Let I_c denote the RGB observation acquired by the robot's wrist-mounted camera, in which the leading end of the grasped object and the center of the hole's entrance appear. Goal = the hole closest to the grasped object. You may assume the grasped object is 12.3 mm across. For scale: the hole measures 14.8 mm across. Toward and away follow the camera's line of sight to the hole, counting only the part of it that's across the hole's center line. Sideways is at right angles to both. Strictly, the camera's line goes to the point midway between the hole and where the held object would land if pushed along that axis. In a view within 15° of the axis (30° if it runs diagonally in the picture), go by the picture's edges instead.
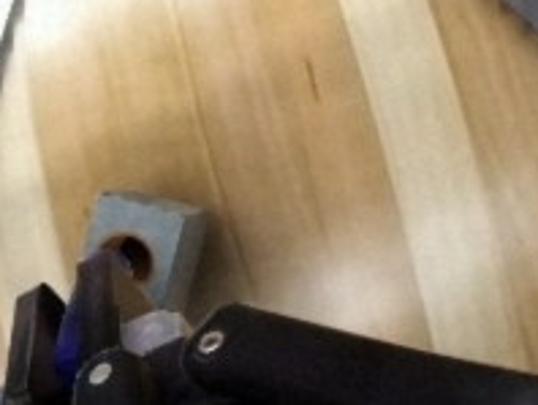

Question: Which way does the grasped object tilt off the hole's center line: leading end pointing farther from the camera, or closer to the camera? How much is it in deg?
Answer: Hard to tell from this view: somewhere between 30.0° closer and 15.0° farther. I'd look again from closer, or from another side.
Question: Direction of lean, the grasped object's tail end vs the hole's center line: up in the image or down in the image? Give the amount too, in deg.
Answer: Hard to tell from this view: probably between 2.0° down and 48.0° down. A closer look or another angle would help.
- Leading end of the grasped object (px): (105, 271)
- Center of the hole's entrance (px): (123, 262)
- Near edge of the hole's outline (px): (150, 253)
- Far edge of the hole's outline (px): (97, 271)
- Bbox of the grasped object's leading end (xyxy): [80, 248, 131, 294]
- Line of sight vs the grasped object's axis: 26.3°
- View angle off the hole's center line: 17.0°
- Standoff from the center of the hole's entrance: 15.8 mm
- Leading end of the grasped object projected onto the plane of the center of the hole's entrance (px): (124, 265)
